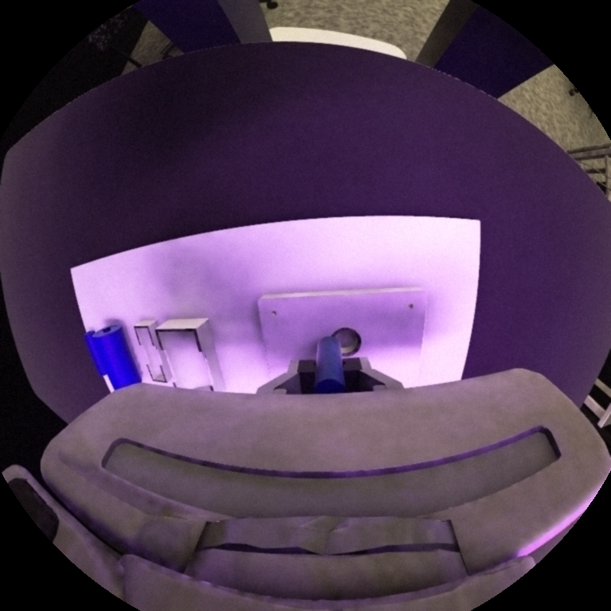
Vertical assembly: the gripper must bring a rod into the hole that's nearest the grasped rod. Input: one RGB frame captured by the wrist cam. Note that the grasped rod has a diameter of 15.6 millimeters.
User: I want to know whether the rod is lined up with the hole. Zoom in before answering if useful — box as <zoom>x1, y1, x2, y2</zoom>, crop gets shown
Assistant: <zoom>290, 310, 390, 410</zoom>
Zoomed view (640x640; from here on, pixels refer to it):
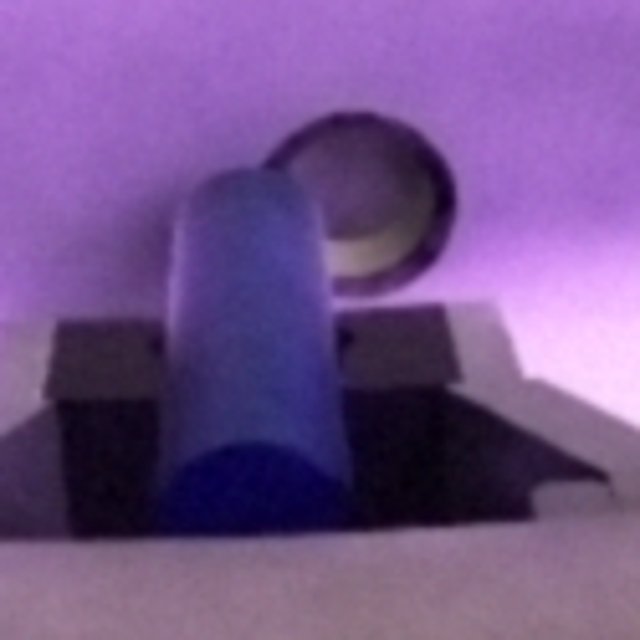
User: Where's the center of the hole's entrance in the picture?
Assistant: (353, 208)
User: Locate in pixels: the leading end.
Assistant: (249, 231)
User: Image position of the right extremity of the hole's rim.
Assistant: (434, 200)
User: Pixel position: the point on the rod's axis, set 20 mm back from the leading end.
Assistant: (251, 332)
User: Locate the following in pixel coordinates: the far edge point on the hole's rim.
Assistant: (357, 279)
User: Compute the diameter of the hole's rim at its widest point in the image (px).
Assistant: 164
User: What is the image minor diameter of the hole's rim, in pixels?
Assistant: 144
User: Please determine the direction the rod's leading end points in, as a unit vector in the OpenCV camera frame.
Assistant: [0.08, -0.31, 0.95]
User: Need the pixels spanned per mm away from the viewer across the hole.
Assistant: 8.5
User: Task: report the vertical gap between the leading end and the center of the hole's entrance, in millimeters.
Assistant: 0
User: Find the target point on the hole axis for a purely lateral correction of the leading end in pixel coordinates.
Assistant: (353, 210)
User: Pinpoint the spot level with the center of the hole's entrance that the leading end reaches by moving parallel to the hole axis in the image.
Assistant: (249, 229)
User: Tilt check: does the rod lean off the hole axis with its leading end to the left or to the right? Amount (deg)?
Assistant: 0°
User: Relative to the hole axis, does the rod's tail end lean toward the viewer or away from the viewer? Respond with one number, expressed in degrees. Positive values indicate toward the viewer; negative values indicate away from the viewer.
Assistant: 0
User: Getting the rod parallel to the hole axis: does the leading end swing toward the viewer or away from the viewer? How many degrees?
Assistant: 0°
